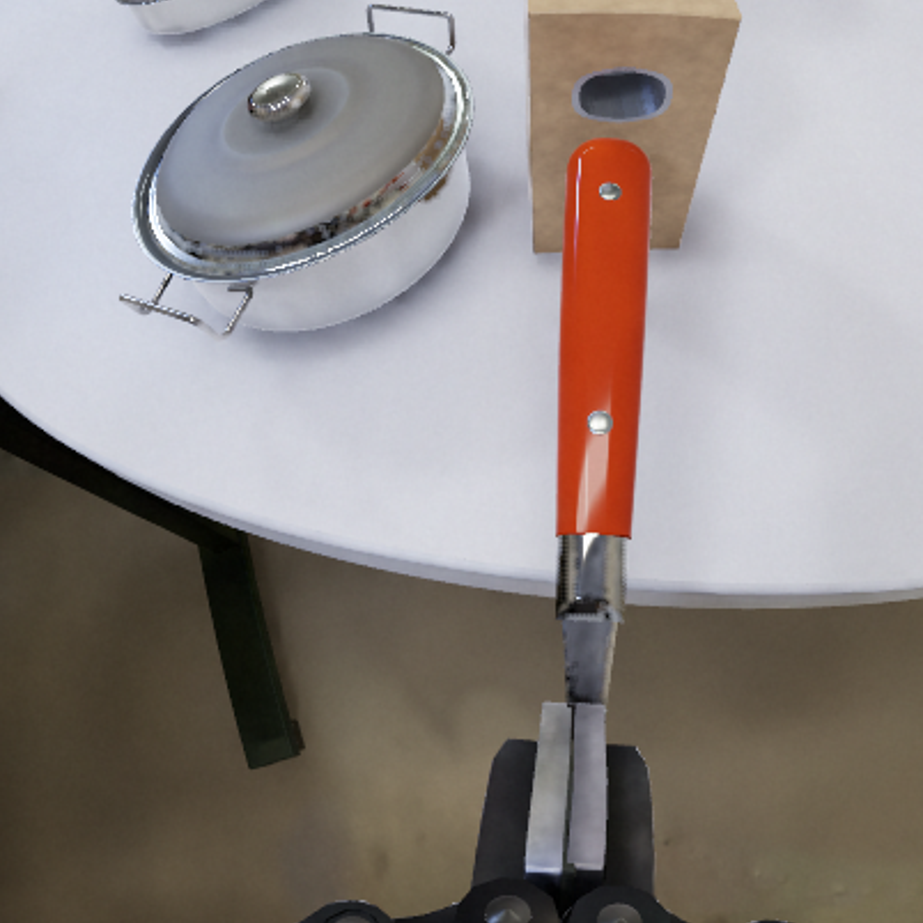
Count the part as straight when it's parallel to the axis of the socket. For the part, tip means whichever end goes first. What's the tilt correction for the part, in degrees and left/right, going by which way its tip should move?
8° left
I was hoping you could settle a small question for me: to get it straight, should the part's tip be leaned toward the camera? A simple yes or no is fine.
No
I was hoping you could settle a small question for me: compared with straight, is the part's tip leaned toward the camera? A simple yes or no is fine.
Yes
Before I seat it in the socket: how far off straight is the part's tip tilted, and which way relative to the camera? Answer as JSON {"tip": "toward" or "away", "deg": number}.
{"tip": "toward", "deg": 5}
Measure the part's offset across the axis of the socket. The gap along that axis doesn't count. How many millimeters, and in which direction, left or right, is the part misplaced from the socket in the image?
4.4 mm, left
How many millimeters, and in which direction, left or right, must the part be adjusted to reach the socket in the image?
4.4 mm, right
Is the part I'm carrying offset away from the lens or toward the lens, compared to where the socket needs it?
It's offset away from the lens.
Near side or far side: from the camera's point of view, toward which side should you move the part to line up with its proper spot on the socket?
Near side
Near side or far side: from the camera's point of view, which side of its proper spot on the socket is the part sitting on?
Far side
